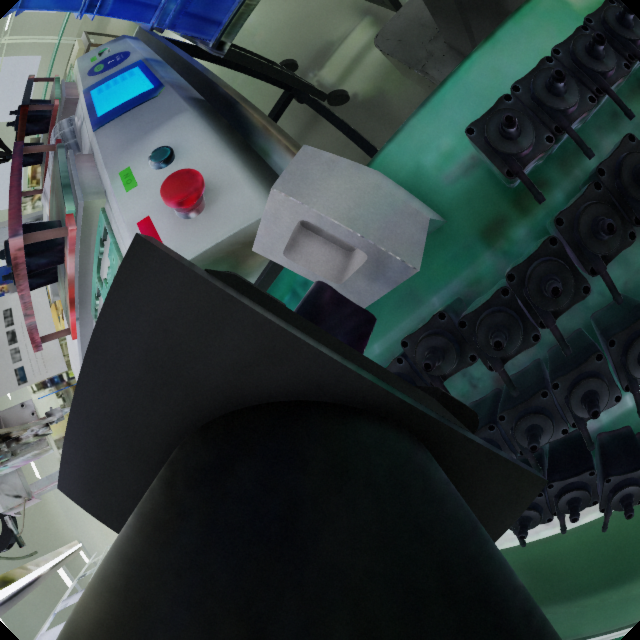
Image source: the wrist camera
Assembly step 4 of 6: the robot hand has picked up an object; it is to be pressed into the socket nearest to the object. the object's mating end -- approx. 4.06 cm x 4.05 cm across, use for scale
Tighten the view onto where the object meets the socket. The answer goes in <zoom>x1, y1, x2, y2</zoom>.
<zoom>190, 110, 470, 390</zoom>
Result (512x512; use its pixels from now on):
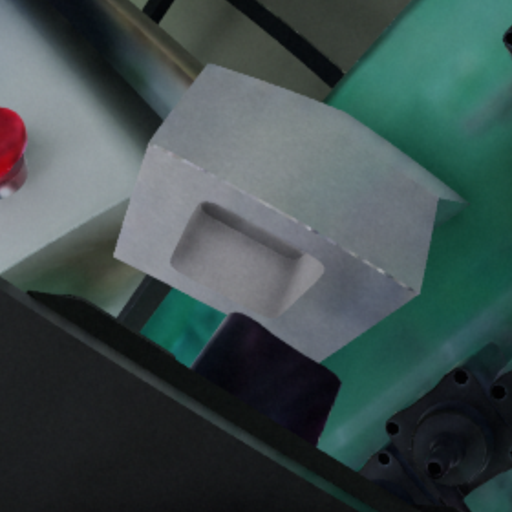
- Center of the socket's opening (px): (241, 265)
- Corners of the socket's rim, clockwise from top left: (201, 195), (331, 267), (273, 322), (166, 266)
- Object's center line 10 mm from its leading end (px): (253, 392)
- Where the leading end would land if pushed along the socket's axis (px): (297, 289)
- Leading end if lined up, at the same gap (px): (208, 340)
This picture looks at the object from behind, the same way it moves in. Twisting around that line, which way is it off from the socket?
Counterclockwise.
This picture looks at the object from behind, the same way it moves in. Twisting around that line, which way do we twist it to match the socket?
Clockwise.
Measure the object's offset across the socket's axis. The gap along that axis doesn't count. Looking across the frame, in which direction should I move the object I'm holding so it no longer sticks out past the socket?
To the left.
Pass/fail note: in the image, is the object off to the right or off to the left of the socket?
Off to the right
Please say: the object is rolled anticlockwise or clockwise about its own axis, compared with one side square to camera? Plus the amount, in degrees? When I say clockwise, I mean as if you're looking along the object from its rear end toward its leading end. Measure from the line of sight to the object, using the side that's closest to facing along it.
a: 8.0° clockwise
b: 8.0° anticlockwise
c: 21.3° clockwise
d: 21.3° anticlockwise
a
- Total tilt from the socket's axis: 7.8°
